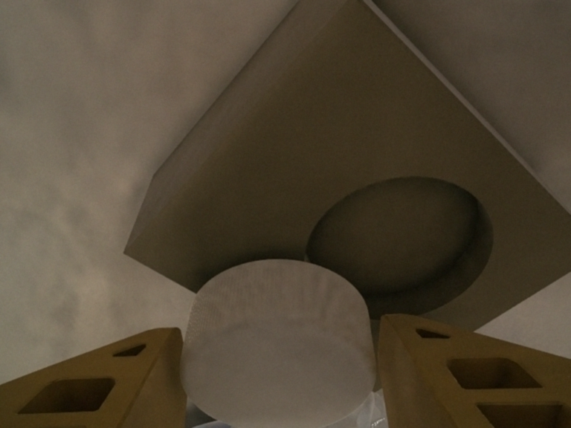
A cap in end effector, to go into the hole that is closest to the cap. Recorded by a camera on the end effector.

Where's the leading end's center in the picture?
(279, 324)
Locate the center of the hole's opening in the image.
(397, 256)
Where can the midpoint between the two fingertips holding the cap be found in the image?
(278, 344)
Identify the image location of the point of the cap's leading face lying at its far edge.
(293, 376)
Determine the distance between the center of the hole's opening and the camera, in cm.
9.6 cm
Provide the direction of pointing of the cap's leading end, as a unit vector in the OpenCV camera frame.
[0.00, -0.60, 0.80]
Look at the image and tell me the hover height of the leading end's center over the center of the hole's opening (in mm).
5.8
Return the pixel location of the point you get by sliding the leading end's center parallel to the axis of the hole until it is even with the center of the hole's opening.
(278, 303)
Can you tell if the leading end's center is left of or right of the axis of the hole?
Left
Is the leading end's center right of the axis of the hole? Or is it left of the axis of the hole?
Left
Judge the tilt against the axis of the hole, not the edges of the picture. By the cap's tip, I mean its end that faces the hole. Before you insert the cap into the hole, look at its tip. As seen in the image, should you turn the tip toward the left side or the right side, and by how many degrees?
The left side, 2 degrees
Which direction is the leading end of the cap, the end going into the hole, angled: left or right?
right
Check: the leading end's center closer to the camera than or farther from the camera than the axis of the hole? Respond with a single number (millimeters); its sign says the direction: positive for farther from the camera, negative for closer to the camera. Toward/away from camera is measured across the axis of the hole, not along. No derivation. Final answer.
+8.2
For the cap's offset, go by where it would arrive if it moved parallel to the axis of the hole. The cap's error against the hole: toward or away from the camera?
Away
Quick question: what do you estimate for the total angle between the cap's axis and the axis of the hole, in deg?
2
